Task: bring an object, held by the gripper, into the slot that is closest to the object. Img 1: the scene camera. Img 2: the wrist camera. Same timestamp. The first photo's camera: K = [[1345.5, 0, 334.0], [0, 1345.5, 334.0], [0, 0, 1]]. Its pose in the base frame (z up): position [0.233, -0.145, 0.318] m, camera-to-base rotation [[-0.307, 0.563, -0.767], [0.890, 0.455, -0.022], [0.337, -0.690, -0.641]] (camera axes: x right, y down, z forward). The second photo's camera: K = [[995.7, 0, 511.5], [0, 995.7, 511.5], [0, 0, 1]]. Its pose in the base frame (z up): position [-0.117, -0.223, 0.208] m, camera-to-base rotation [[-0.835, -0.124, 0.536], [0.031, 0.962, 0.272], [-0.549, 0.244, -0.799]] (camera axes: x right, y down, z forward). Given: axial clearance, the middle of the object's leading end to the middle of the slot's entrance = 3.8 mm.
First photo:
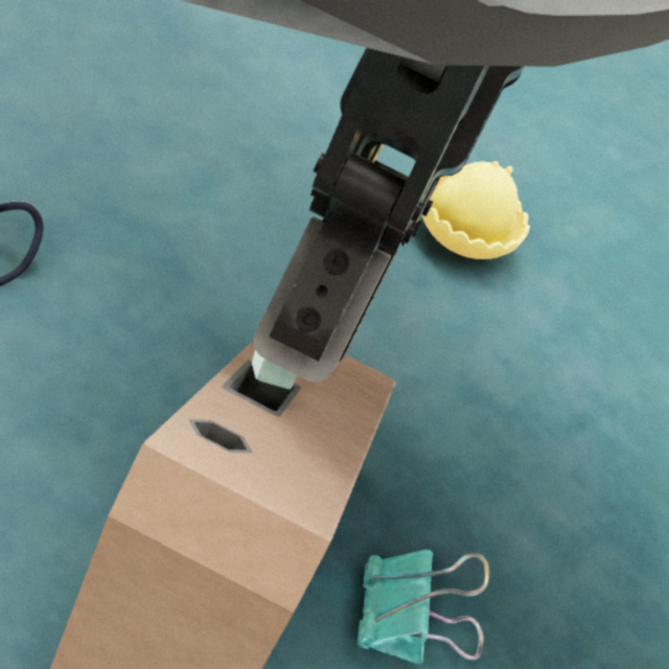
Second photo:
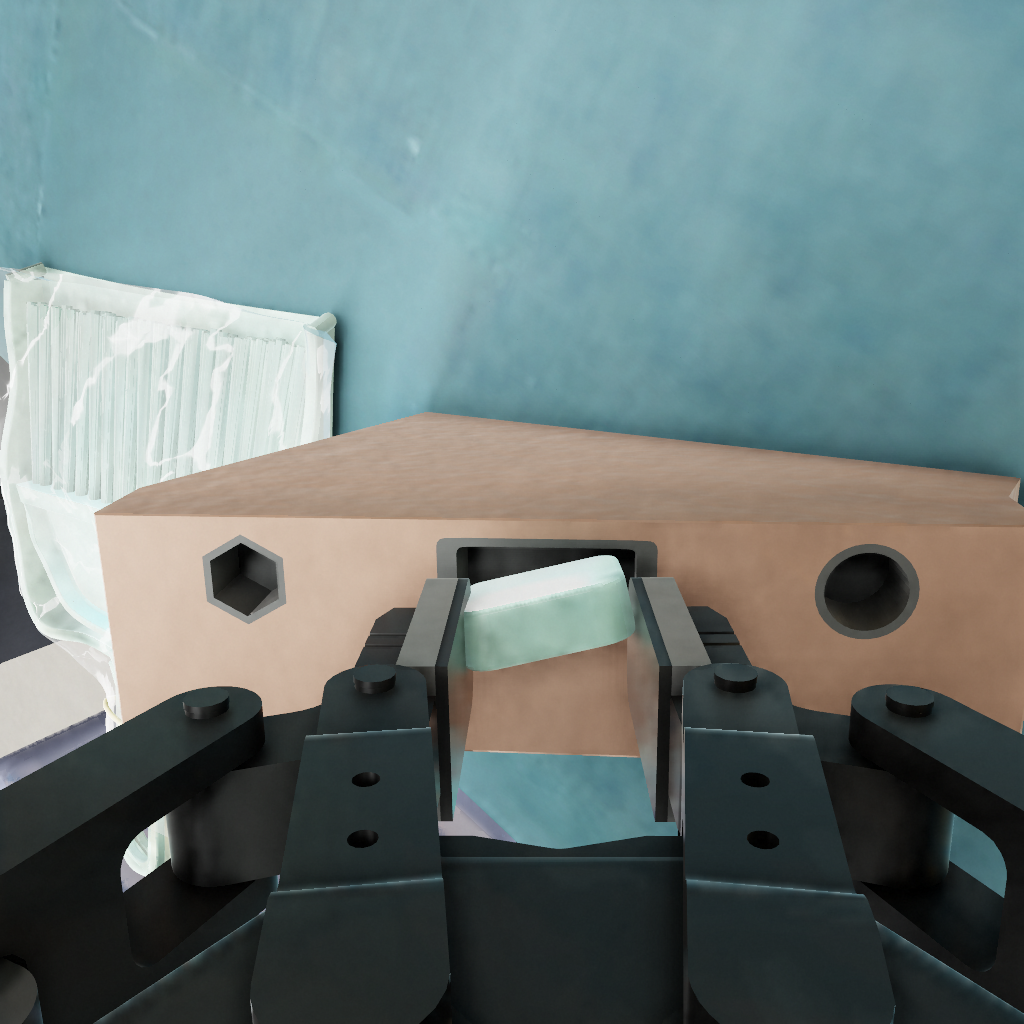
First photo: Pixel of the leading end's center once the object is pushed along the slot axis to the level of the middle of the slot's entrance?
[264, 387]

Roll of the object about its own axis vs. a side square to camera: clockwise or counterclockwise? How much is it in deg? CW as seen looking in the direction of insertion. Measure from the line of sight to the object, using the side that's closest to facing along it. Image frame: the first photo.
7° counterclockwise

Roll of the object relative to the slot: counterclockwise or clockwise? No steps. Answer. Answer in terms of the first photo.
counterclockwise

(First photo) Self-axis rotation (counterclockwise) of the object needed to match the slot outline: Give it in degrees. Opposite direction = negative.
-13

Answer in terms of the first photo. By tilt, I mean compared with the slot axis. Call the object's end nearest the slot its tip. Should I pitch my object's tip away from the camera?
Yes.

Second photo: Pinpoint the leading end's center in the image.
[543, 596]

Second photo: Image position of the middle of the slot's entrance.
[545, 585]

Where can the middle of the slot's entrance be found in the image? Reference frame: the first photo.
[263, 386]

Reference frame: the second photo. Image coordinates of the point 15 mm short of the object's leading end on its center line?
[543, 615]

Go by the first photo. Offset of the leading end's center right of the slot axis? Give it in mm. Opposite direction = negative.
0.5

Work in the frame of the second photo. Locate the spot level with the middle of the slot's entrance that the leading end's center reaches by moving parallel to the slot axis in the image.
[545, 588]

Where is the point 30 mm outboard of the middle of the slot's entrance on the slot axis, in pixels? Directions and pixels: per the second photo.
[532, 657]

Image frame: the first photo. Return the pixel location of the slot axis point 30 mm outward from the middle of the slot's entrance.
[311, 289]

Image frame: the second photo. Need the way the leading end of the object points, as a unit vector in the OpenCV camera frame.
[0.03, -0.11, 0.99]

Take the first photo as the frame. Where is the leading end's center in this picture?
[270, 375]

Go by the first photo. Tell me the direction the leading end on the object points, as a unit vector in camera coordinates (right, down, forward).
[-0.30, 0.95, 0.14]

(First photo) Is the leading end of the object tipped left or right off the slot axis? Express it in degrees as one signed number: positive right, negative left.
9

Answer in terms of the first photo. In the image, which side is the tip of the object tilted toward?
Right
